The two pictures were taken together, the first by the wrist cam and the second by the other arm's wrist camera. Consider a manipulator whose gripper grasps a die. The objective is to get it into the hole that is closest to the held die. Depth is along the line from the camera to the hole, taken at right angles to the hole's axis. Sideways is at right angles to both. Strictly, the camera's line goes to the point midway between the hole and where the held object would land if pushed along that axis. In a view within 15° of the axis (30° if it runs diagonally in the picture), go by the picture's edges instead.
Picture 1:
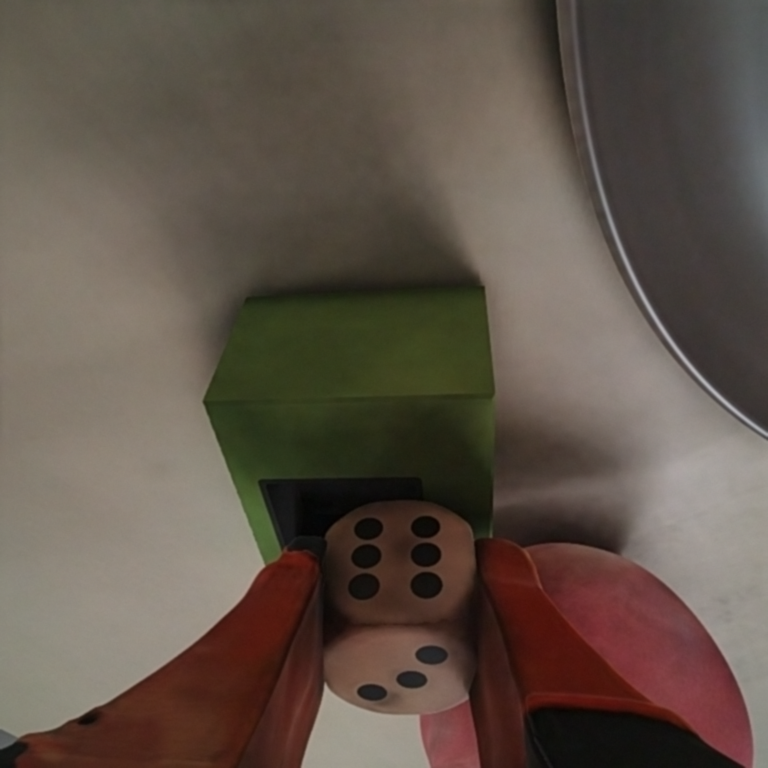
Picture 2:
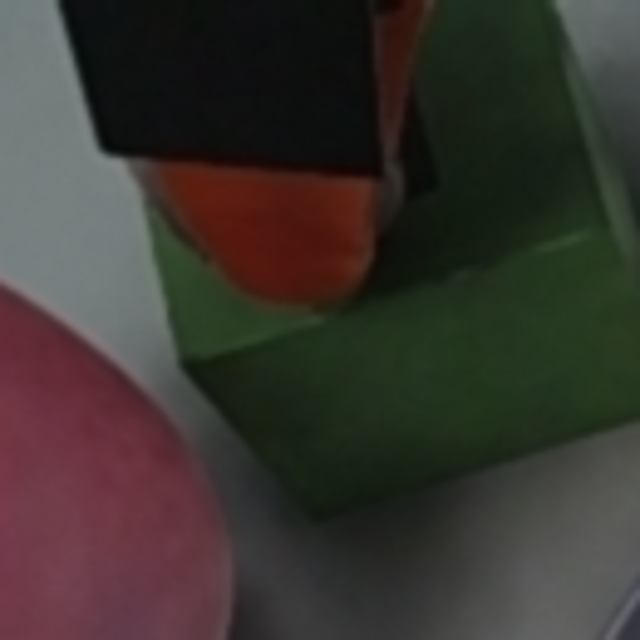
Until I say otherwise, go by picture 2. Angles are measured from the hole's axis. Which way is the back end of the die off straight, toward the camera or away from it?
Toward the camera, by 3°.
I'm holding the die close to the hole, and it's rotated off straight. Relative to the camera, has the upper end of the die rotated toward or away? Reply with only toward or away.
toward
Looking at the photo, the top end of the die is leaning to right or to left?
right
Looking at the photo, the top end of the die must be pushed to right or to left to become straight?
left
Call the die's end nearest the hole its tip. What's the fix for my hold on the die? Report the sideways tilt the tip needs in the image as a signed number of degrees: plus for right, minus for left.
4°
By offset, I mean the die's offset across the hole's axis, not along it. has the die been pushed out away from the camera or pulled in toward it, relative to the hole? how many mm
pulled in toward the camera, 10.8 mm
